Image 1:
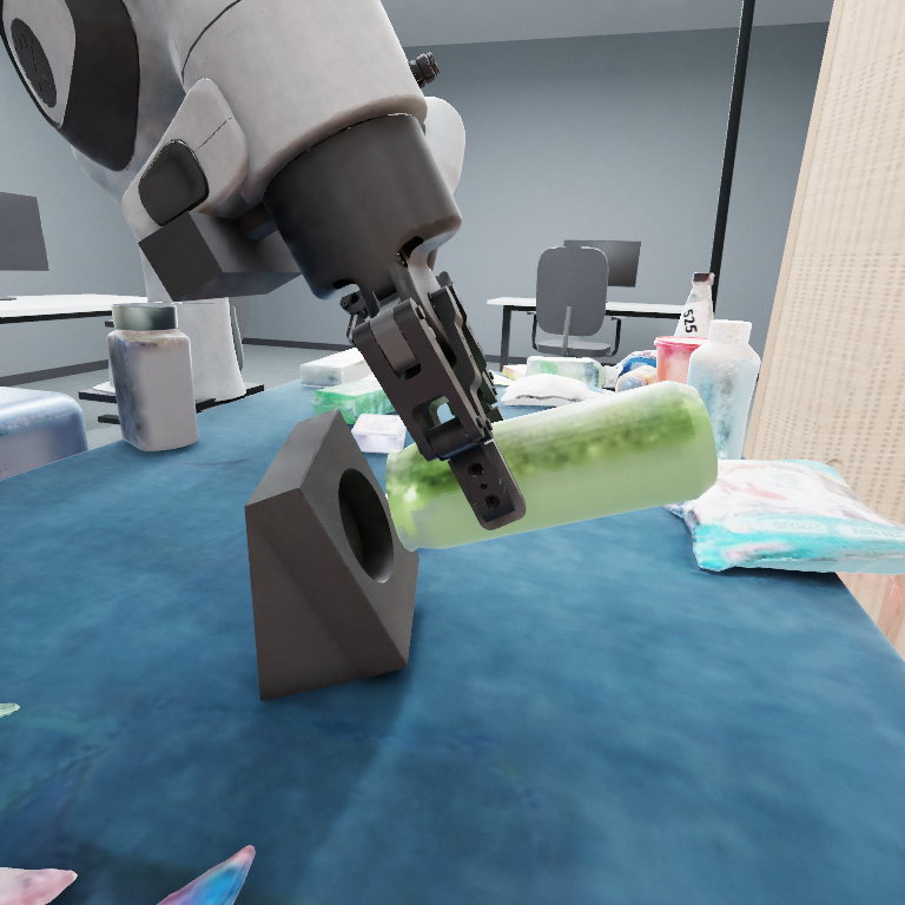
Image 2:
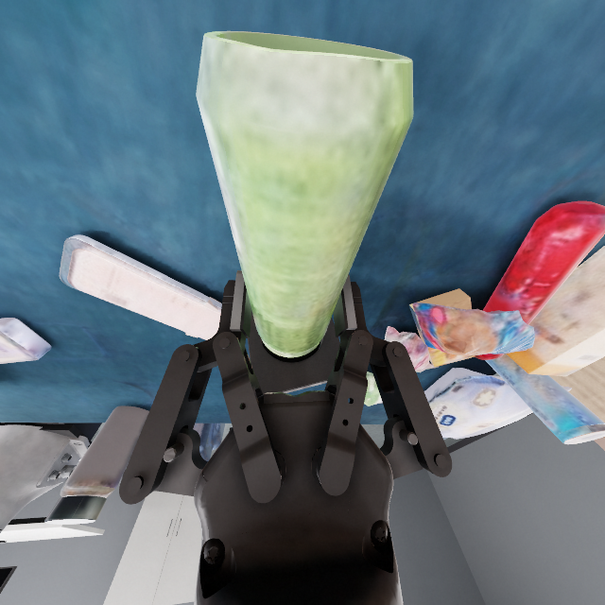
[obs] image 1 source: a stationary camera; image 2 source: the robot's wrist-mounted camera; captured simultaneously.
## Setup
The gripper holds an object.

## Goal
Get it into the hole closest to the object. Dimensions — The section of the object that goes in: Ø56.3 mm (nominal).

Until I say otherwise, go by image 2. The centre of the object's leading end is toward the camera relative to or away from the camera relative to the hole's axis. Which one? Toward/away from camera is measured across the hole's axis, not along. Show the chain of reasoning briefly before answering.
Image 2: leading end at (291, 327), hole at (292, 329)
Image 1: leading end at (402, 500), hole at (368, 524)
Let g be the gap along the axis, d the offset away from image 2's camera, and s the offset to the right in image 2
s ≈ -0.6 mm
In image 2 it looks 1.7 mm out along the axis: 0.35 g + 0.94 d = 1.7
In image 1 it looks 19.9 mm out along the axis: 0.93 g + 0.09 d - 0.35 s = 19.9
Solving: g = 21.8 mm, d = -6.3 mm
Answer: Toward
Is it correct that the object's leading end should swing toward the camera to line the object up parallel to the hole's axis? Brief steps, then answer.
Leading end at (291, 327)
50 mm back along its center line: (294, 291)
If it were straight, that would be at (293, 299)
The difference has a component of 7.7 px away from the camera
At about 1.36 px/mm, that's 7.7 / 1.36 = 5.7 mm
Its back end leans asin(5.7 / 50) = 7° that way, so its leading end points toward the camera
Answer: No
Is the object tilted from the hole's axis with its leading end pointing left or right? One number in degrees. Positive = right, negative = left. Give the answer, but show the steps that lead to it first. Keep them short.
Leading end at (291, 327)
50 mm back along its center line: (294, 291)
If it were straight, that would be at (293, 299)
The difference has a component of 0.0 px right
At about 1.57 px/mm, that's 0.0 / 1.57 = 0.0 mm
Its back end leans asin(0.0 / 50) = 0° that way
Answer: 0
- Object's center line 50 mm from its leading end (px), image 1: (497, 480)
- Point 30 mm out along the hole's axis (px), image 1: (421, 506)
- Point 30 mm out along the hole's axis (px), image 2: (293, 317)
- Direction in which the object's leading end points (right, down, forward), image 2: [-0.08, 0.57, 0.82]
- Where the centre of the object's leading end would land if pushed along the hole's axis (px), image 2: (291, 335)
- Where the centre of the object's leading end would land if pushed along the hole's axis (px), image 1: (364, 513)
